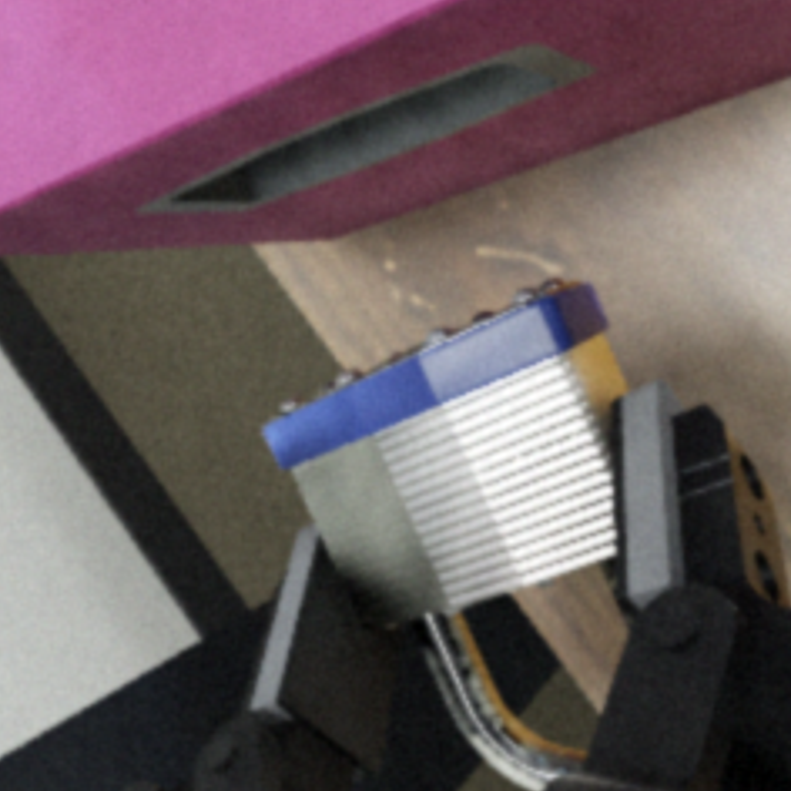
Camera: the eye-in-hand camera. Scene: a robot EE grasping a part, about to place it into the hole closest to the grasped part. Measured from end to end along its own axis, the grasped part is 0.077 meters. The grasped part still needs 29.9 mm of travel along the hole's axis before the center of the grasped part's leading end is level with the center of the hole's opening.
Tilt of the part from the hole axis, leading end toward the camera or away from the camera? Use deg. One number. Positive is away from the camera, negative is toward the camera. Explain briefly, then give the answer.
If it were straight, the part would be seen about 89° from end-on
It's seen about 88° from end-on
Its tail end leans 89 - 88 = 1° toward the camera, so its leading end points away from the camera
Answer: 1
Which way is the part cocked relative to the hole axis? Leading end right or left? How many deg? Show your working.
Leading end at x=414, y=341
50 mm back along its center line: x=546, y=640
If it were straight, that would be at x=498, y=653
The difference has a component of 49.3 px right
At about 6.53 px/mm, that's 49.3 / 6.53 = 7.5 mm
Its tail end leans asin(7.5 / 50) = 9° that way, so its leading end points left
Answer: 9° left
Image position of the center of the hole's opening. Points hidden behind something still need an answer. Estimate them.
x=358, y=143
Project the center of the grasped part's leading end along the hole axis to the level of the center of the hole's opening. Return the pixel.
x=362, y=149
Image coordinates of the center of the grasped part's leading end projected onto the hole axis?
x=411, y=341
